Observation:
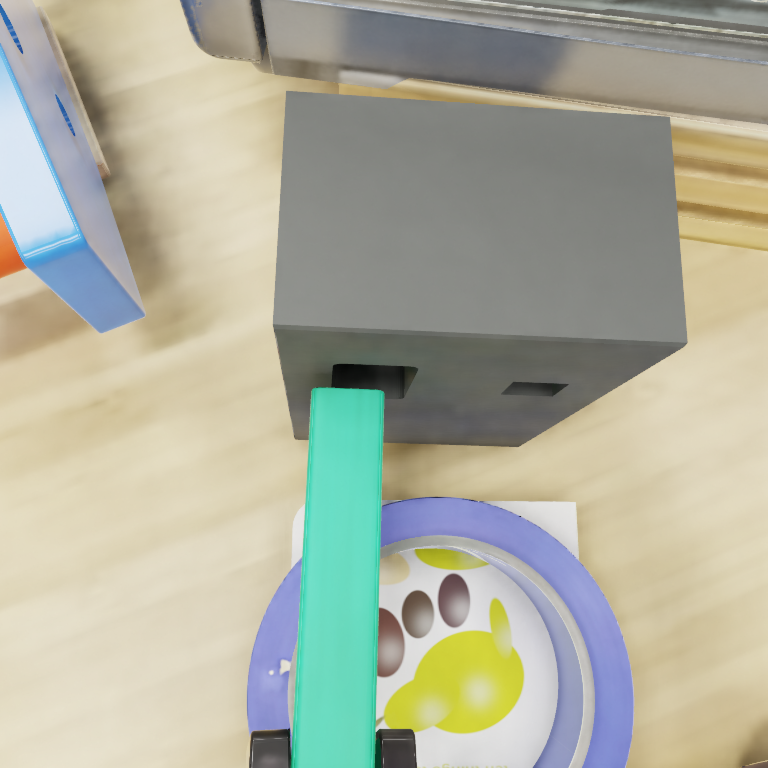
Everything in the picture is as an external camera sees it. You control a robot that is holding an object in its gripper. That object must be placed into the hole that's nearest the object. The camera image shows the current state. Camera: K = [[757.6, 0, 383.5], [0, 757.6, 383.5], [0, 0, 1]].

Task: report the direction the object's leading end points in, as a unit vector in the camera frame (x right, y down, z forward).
[0.03, -0.96, 0.29]

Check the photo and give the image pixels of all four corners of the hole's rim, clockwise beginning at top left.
(332, 363), (419, 366), (403, 399), (330, 396)

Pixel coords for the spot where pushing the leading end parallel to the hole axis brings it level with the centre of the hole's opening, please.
(348, 382)

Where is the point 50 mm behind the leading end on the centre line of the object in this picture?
(337, 642)

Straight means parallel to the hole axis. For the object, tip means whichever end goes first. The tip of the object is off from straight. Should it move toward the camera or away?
toward

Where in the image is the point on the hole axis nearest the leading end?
(370, 406)

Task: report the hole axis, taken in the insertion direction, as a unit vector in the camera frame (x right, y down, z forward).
[0.02, -0.97, 0.24]

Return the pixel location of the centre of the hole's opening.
(371, 383)

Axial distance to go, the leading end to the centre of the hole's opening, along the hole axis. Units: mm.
5.5 mm

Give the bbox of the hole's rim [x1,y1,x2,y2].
[330, 363, 419, 399]

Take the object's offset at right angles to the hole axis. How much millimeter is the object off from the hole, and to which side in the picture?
5.2 mm to the left

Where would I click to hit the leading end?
(347, 406)

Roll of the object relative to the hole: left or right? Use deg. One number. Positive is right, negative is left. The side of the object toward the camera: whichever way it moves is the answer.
-1.6

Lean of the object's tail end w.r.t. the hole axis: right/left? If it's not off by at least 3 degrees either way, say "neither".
neither

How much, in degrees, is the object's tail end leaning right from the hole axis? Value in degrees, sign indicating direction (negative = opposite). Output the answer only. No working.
-0.5

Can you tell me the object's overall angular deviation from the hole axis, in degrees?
3.3 degrees

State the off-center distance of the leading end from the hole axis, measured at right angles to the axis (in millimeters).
5.2 mm
